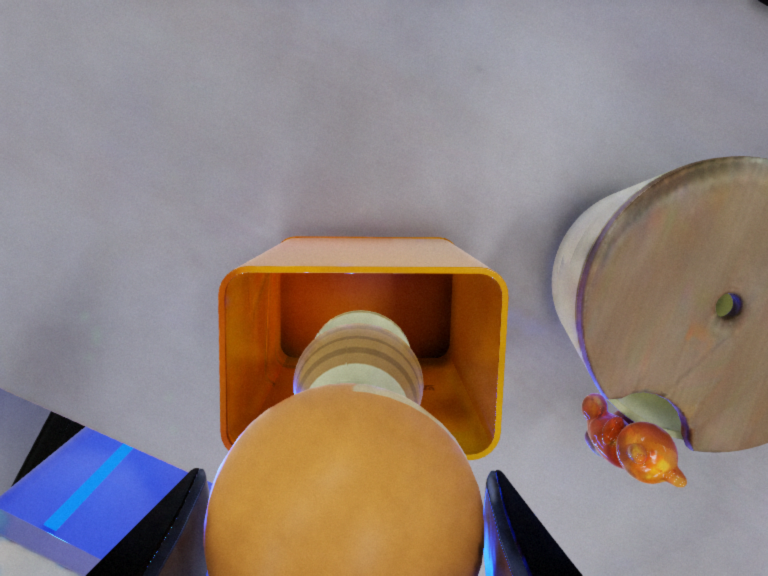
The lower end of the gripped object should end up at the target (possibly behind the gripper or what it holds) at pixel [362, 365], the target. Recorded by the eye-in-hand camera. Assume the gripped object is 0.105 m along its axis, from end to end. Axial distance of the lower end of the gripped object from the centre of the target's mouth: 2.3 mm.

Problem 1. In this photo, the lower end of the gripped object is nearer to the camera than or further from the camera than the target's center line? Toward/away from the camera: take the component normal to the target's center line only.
Nearer

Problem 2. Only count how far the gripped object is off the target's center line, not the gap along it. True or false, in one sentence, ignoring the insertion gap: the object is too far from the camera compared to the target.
False, it is not too far from the camera.

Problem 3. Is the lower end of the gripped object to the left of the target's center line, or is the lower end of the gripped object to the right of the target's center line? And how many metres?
Left, 0.0005 m

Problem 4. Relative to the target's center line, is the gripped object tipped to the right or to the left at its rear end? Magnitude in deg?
0 deg

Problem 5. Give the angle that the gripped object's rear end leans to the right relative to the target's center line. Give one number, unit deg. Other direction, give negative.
0

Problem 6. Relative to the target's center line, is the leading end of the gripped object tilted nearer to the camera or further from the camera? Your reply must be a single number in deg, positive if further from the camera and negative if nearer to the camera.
-3

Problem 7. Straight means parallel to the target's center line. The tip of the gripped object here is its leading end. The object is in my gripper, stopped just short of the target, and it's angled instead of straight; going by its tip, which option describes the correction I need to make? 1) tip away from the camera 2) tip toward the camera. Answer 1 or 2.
1
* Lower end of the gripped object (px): (360, 359)
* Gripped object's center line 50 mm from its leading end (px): (354, 434)
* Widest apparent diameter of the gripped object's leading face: 102 px
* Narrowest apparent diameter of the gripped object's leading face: 96 px
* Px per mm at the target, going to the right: 3.3
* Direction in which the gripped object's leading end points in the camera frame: [-0.01, -0.21, 0.98]
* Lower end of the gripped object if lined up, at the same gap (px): (362, 367)
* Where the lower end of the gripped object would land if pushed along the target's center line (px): (361, 357)
